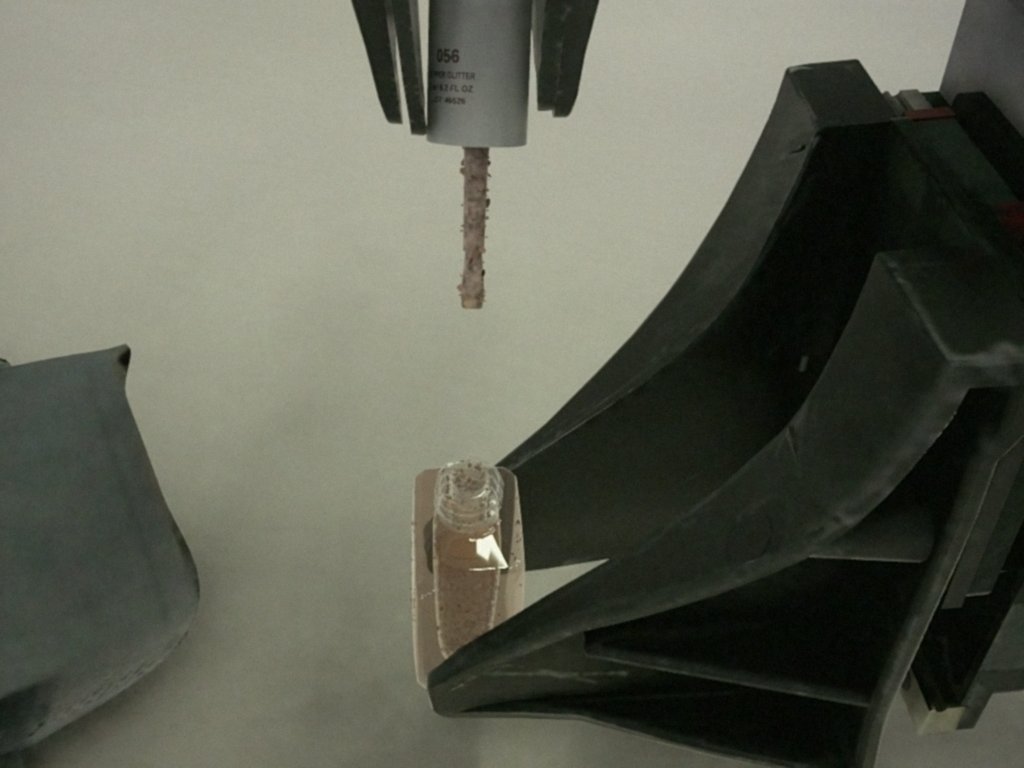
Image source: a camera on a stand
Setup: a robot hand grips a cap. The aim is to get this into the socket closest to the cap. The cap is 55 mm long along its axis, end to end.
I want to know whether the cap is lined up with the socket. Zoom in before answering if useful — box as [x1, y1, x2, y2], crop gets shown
[210, 70, 690, 550]
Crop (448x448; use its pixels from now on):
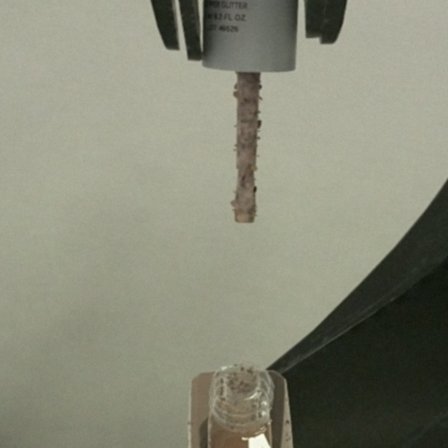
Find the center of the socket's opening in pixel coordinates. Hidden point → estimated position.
(241, 379)
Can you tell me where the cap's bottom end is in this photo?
(243, 224)
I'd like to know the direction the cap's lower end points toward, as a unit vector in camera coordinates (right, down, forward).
[-0.04, 0.96, 0.29]
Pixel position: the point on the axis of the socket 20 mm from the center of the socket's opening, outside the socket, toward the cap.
(243, 300)
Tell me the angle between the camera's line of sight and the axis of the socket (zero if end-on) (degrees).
43 degrees
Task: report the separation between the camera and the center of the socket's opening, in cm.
18.8 cm
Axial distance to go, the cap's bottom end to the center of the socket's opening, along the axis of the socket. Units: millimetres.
35.2 mm
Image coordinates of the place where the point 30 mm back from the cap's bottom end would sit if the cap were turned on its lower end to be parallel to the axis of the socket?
(246, 60)
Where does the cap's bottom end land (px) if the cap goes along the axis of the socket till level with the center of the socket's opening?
(241, 372)
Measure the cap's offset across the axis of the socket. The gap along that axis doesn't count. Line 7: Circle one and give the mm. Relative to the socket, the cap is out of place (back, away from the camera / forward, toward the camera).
Back, away from the camera, 1.8 mm
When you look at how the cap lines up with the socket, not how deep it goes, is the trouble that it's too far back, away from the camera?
Yes
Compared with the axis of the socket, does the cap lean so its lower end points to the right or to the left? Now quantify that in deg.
Left, 1 degree
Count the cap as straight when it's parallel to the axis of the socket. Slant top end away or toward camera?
toward
